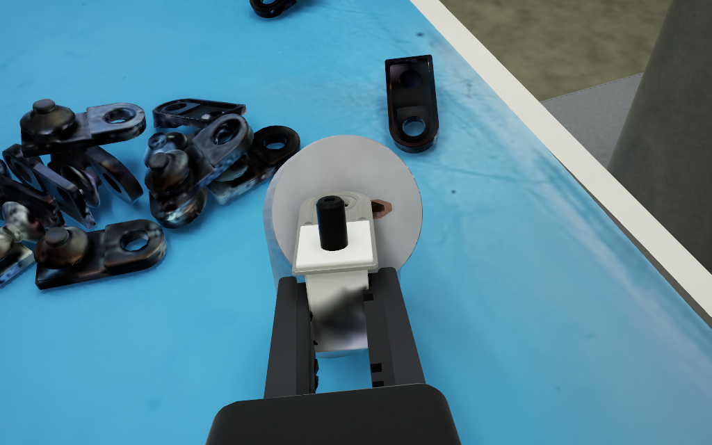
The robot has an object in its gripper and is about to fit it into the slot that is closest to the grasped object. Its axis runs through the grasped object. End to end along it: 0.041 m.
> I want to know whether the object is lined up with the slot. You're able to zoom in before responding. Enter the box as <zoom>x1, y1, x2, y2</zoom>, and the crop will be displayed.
<zoom>220, 50, 480, 310</zoom>
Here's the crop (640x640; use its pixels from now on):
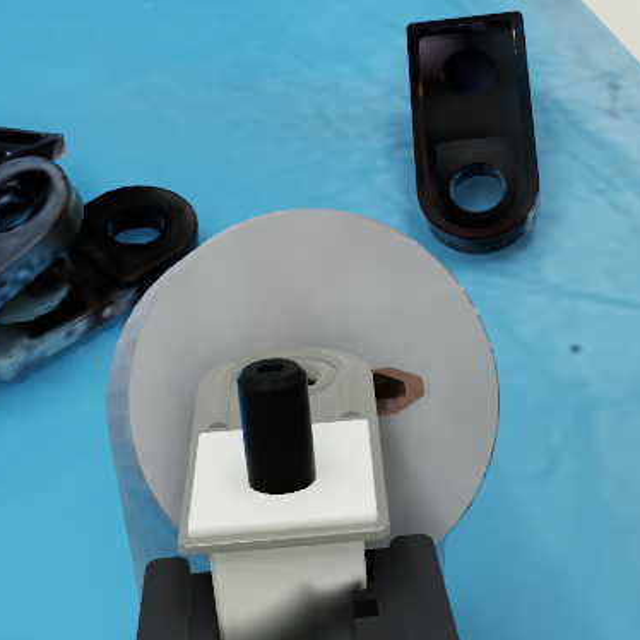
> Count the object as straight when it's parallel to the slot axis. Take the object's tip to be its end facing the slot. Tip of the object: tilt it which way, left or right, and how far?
11° to the left
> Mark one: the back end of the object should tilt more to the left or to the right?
right
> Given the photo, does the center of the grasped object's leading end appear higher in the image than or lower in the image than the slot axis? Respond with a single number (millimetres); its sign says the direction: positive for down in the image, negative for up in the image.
-4.9
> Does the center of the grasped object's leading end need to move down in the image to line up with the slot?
yes
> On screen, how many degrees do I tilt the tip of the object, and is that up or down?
25°, down
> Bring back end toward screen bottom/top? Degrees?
Toward screen top, 25°
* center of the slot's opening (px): [318, 400]
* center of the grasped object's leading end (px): [285, 352]
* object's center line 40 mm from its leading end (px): [283, 538]
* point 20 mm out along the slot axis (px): [370, 393]
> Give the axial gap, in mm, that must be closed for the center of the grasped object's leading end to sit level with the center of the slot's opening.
Unclear when looking along the axis: probably 0 to 7 mm. A look from the side would settle it.
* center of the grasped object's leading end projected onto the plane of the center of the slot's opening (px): [284, 352]
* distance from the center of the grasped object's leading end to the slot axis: 6.1 mm
